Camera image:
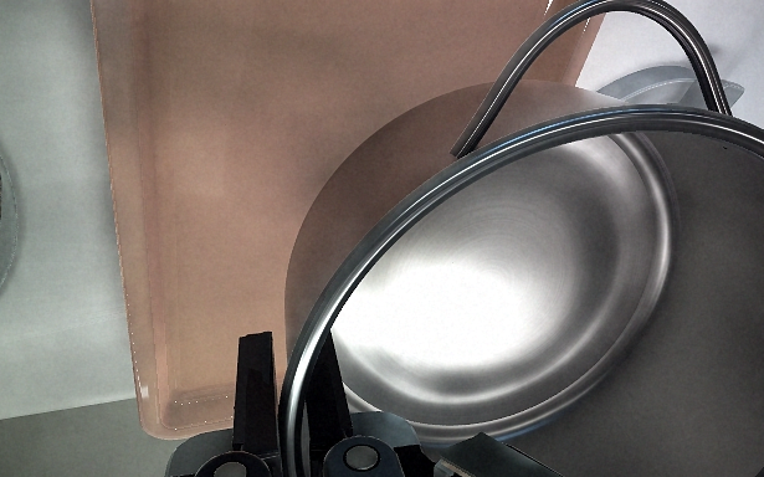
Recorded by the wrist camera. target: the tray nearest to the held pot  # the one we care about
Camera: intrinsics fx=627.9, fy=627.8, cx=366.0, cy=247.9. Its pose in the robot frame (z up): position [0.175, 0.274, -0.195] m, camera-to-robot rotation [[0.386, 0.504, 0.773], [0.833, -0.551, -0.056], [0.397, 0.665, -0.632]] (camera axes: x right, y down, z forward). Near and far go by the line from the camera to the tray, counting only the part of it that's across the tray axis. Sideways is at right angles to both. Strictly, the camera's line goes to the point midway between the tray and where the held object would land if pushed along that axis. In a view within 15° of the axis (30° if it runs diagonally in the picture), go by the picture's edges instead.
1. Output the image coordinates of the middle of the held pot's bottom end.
(487, 282)
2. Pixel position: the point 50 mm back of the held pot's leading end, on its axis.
(573, 395)
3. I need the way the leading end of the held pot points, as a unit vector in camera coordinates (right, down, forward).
[-0.19, -0.42, 0.89]
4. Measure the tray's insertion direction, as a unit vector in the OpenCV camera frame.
[-0.40, -0.67, 0.63]
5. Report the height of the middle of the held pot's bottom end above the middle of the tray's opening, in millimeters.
52.9 mm
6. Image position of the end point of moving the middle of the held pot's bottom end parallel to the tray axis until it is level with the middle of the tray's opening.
(404, 171)
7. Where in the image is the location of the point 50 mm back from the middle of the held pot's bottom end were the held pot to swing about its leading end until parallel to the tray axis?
(600, 435)
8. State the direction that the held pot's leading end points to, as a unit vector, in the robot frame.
[0.40, 0.03, -0.92]
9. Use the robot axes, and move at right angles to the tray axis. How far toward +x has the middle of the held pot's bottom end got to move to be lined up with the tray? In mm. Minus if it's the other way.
10.3
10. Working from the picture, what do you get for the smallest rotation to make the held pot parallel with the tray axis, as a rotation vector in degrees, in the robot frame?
[-2, 23, 0]
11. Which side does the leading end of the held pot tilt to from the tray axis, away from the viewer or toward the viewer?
away
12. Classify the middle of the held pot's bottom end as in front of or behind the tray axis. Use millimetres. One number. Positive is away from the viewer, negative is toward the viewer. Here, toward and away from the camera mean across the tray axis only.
-10.3
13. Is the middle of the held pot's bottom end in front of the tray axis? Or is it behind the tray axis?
in front
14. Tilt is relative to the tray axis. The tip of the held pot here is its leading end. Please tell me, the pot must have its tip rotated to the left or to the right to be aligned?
To the left.
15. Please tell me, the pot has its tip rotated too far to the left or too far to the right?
Too far to the right.
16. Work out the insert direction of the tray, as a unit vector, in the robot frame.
[0.00, 0.00, -1.00]
